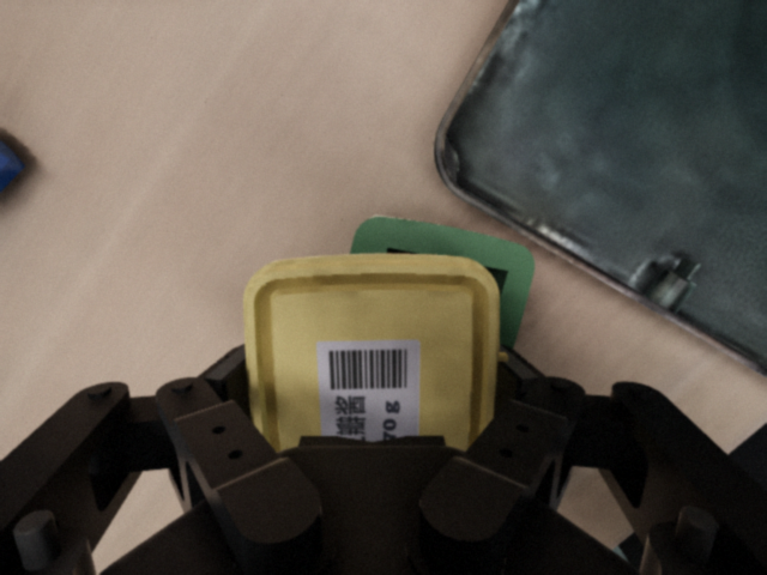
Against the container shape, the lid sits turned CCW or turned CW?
CCW

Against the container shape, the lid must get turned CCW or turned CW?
CW

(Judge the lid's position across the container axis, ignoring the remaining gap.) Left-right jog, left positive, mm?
-19.1 mm

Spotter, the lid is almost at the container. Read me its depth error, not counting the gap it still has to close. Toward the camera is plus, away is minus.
-2.8 mm

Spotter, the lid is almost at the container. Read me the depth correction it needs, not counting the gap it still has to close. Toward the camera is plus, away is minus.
+2.8 mm

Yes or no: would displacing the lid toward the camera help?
Yes
